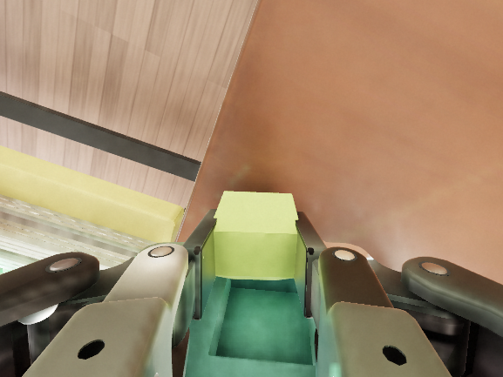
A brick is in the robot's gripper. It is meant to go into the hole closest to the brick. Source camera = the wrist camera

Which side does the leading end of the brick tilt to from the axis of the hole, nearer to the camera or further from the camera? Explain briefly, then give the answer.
If it were straight, the brick would be seen about 45° from end-on
It's seen about 50° from end-on
Its rear end leans 50 - 45 = 5° further from the camera, so its leading end points nearer to the camera
So: Nearer
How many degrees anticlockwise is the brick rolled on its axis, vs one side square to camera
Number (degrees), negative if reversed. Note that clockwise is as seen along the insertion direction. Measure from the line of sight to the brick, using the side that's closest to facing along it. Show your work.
Across its leading end, its midline runs from (223, 255) to (286, 257)
Square to the camera, that would run from (223, 256) to (286, 257)
So it's rolled about 1° clockwise
So: -1
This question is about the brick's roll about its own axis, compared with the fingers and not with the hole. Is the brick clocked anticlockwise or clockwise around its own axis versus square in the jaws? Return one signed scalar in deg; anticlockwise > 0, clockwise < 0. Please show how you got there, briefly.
Across its leading end, its midline runs from (223, 255) to (286, 257)
Square in the fingers, that would run from (223, 255) to (286, 257)
So it's rolled about 0°
So: 0
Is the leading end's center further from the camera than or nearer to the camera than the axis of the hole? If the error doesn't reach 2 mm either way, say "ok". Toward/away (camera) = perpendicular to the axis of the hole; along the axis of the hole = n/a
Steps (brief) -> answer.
Leading end at (255, 256), hole at (267, 306)
Gap along the axis ≈ 6.5 mm
Pushed straight in, it lands at (254, 267)
Its miss has a component of 37.5 px further from the camera
Scale that way ≈ 2.1 px/mm
Offset = 37.5 / 2.1 = 17.9 mm
So: Further
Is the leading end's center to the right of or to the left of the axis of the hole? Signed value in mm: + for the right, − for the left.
-6.2
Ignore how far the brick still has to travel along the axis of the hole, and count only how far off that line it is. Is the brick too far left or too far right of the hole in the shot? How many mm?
Left, 6.2 mm
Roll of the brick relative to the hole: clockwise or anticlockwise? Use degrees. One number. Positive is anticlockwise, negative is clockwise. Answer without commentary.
3
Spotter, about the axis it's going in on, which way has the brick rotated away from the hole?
Counterclockwise
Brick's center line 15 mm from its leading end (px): (256, 227)
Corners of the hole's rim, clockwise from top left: (230, 265), (309, 272), (322, 366), (207, 355)
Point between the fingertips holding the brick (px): (257, 232)
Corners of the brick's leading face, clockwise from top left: (228, 236), (284, 238), (289, 282), (217, 280)
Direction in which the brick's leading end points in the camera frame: [-0.05, 0.94, 0.33]
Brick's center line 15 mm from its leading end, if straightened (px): (256, 229)
